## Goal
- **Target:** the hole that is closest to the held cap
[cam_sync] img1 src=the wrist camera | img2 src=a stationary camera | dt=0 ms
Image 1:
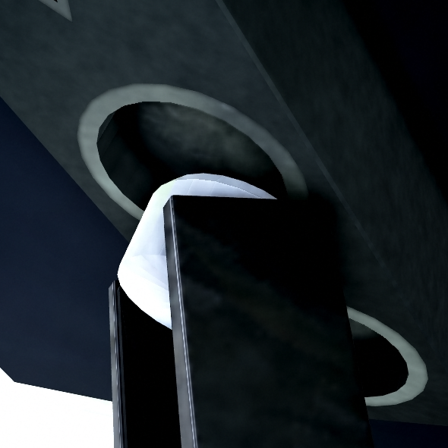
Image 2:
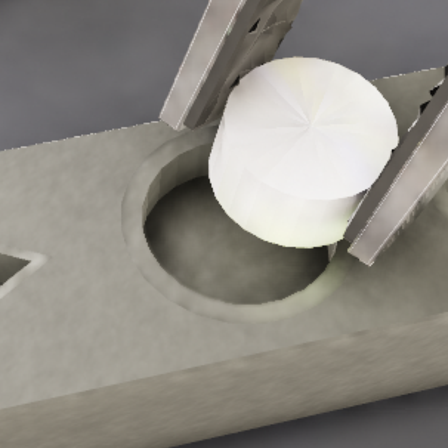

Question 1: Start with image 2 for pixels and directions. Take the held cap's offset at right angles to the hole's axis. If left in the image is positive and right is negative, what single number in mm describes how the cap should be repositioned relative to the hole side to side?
+6.9 mm
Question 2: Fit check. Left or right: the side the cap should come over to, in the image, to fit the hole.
Left
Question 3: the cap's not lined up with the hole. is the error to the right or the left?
to the right
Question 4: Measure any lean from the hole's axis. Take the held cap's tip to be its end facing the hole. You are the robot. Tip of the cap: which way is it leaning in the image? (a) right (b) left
b
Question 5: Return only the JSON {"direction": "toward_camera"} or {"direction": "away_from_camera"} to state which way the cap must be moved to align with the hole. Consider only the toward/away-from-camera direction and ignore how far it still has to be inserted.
{"direction": "toward_camera"}
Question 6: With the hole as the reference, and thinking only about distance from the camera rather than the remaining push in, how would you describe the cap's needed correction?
Closer to the camera
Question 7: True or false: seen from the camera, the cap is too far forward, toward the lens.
False
